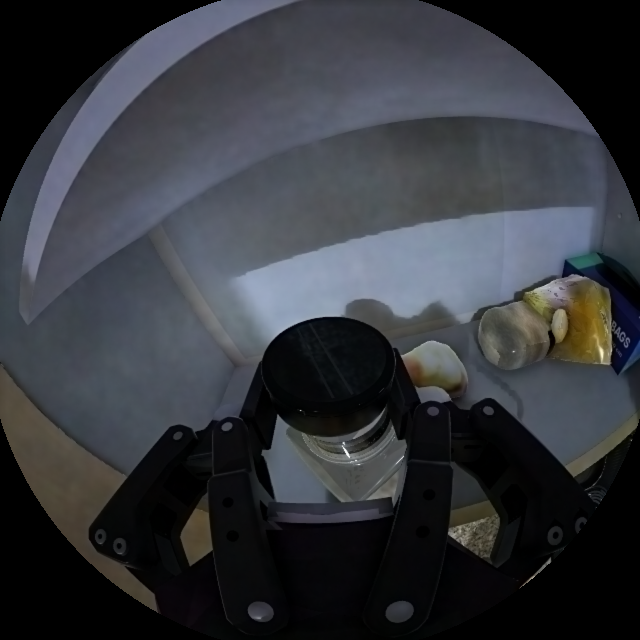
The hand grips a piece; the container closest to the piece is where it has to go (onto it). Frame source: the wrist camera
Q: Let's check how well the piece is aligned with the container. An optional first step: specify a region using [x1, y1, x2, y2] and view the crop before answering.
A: [210, 290, 430, 510]
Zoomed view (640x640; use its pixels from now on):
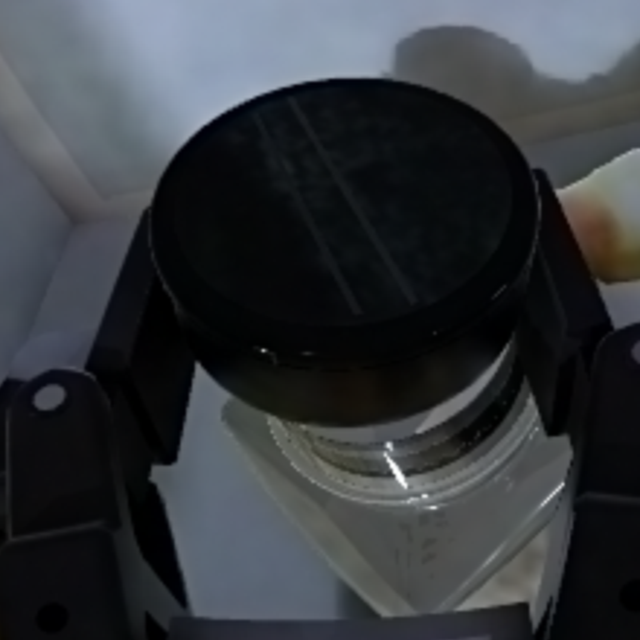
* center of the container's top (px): (379, 320)
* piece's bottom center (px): (349, 274)
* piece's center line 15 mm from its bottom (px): (343, 207)
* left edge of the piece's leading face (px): (180, 325)
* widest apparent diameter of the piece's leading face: 346 px
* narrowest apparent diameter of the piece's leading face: 270 px
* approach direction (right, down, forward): [0.33, 0.76, 0.56]
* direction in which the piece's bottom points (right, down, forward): [0.09, 0.82, 0.57]
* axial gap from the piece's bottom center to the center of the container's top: 13.6 mm
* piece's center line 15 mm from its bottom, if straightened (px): (317, 213)
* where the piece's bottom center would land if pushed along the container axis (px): (372, 319)
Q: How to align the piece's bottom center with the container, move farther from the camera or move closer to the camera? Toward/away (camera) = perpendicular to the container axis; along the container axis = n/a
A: closer
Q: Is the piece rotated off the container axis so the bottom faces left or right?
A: left
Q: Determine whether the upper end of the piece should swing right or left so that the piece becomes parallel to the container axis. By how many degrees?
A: left, 14°
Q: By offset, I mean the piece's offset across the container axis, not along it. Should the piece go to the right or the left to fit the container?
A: It should go to the right.
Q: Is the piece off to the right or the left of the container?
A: It's off to the left.
